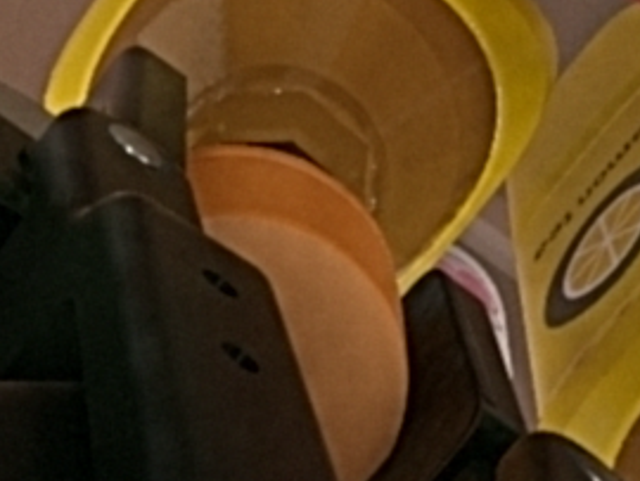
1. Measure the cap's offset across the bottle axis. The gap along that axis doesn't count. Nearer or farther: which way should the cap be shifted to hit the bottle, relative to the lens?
Farther

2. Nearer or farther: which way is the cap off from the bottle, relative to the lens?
Nearer

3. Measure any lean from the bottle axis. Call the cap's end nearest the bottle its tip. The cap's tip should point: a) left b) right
b
